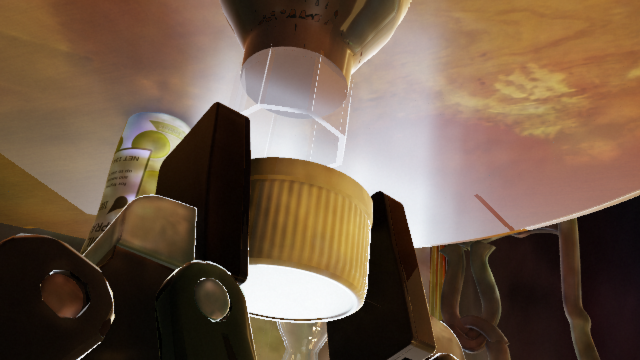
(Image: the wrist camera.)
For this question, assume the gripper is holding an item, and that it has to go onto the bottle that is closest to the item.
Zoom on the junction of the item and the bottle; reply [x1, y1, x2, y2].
[150, 20, 460, 330]
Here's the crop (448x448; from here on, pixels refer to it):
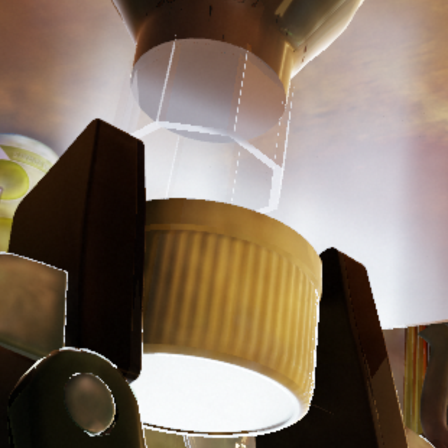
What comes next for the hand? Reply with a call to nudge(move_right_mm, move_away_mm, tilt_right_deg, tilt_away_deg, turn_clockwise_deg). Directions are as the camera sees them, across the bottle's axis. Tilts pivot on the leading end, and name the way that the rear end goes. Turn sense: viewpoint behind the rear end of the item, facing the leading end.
nudge(-3.4, 2.6, -1, 0, 0)
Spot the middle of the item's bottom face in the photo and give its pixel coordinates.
(203, 263)
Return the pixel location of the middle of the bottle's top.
(194, 178)
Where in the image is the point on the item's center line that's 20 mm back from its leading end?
(182, 399)
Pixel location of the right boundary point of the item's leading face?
(320, 281)
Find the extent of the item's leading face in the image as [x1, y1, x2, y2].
[84, 197, 322, 315]
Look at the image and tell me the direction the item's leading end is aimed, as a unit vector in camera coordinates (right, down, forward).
[0.10, -0.85, 0.51]
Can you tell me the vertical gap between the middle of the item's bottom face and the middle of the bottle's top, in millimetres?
15.4 mm
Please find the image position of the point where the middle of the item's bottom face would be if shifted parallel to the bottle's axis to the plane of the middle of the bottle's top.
(217, 173)
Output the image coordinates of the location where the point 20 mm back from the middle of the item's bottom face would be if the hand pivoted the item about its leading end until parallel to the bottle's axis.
(180, 399)
